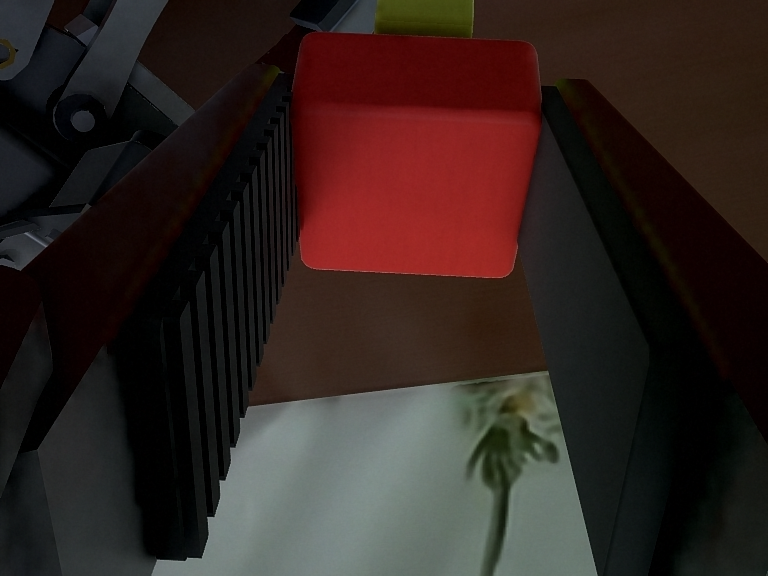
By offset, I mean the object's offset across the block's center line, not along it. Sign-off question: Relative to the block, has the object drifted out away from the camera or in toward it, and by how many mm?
In toward the camera, 2.5 mm
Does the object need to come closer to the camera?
No.
